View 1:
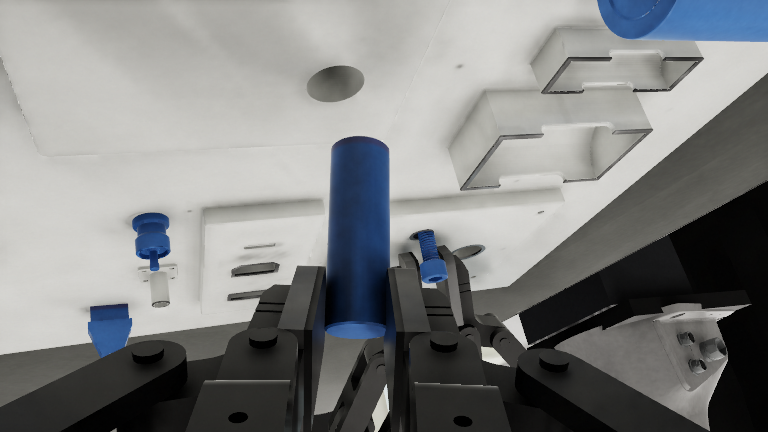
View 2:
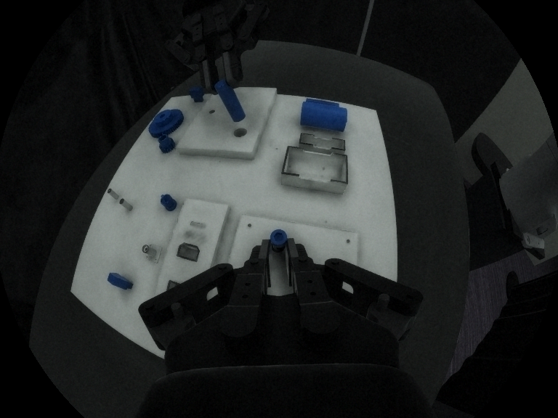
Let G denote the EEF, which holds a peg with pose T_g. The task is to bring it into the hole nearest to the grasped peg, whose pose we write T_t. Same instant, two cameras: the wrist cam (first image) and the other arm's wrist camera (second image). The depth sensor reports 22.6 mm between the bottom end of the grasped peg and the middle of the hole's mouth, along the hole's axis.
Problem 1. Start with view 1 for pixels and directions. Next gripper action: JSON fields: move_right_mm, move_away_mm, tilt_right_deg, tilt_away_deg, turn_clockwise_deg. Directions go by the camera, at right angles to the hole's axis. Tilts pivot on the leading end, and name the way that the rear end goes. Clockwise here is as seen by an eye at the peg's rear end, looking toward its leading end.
{"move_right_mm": -2.5, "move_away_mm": -0.1, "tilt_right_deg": 13, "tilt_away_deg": 0, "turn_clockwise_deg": 0}

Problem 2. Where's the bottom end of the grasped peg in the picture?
[360, 149]

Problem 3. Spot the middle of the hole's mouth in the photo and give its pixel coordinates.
[335, 84]

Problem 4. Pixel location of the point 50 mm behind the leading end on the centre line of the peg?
[356, 330]

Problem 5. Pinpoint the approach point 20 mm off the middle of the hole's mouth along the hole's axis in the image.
[349, 143]

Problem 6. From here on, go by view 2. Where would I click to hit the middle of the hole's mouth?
[240, 132]

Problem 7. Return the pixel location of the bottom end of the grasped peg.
[239, 117]

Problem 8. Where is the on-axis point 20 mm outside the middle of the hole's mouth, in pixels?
[237, 119]

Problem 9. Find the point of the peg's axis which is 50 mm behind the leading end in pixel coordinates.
[221, 83]

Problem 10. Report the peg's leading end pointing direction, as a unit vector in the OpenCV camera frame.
[0.24, 0.41, 0.88]

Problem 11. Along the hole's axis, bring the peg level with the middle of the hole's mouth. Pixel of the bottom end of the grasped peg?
[242, 132]

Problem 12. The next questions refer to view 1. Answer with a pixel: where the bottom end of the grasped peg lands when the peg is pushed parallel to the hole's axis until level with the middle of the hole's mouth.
[344, 83]

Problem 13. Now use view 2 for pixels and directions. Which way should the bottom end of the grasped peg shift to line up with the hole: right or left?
Left

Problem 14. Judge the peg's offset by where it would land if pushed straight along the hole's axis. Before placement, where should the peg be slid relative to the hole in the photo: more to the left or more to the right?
It should be slid more to the left.
